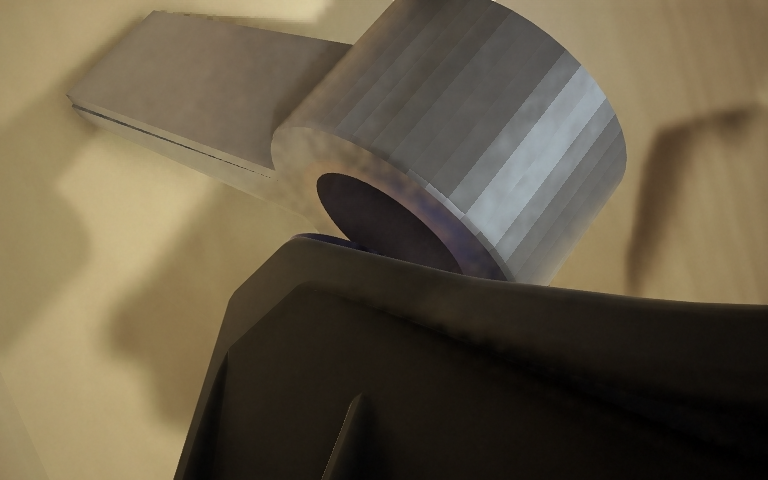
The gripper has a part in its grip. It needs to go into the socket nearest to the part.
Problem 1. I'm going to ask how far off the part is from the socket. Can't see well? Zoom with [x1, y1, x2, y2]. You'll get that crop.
[260, 80, 540, 360]
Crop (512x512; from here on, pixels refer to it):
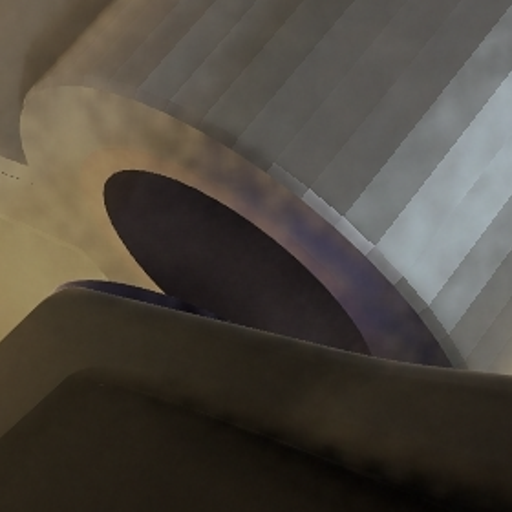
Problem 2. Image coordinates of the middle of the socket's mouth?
(236, 289)
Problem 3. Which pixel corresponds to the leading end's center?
(184, 353)
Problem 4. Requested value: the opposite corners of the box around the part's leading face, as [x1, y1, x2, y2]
[51, 278, 322, 420]
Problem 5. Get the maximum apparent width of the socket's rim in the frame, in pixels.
337
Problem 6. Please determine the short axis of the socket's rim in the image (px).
114
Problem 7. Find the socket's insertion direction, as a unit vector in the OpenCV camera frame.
[0.59, -0.73, 0.33]
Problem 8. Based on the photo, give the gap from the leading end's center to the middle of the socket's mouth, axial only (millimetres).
4
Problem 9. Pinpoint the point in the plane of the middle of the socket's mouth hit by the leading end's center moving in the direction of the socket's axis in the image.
(226, 300)
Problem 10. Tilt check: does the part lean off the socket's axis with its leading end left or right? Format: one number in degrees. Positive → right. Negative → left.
-15
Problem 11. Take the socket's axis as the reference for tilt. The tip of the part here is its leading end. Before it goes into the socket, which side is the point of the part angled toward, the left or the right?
It's angled toward the left.
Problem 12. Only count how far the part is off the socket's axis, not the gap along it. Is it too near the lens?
No
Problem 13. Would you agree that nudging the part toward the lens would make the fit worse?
No
